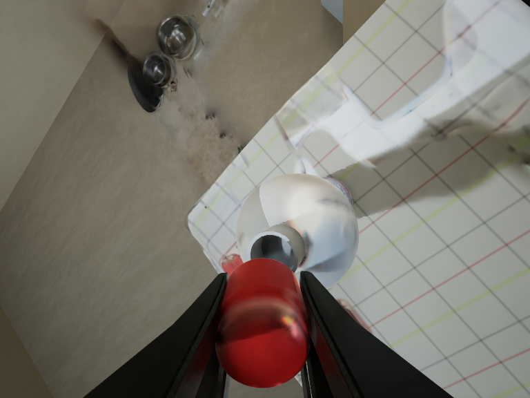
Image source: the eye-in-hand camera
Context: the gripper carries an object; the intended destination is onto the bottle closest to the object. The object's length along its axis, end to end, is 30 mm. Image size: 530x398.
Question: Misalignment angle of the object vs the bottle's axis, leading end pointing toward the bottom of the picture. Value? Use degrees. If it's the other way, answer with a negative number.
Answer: -4
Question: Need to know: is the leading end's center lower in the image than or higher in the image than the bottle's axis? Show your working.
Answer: Leading end at (263, 291), bottle at (271, 257)
Gap along the axis ≈ 11.7 mm
Pushed straight on, it lands at (272, 279)
Its miss has a component of 22.2 px toward the bottom of the picture
Scale that way ≈ 2.3 px/mm
Offset = 22.2 / 2.3 = 9.7 mm
Answer: lower
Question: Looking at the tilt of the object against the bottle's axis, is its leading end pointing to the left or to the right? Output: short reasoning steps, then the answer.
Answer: Leading end at (263, 291)
30 mm back along its center line: (263, 351)
If it were straight, that would be at (225, 340)
The difference has a component of 36.0 px to the right
At about 3.57 px/mm, that's 36.0 / 3.57 = 10.1 mm
Its tail end leans asin(10.1 / 30) = 20° that way, so its leading end points to the left
Answer: left
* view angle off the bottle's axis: 25 degrees
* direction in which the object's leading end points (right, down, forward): [-0.01, -0.16, 0.99]
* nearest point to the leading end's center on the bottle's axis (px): (262, 266)
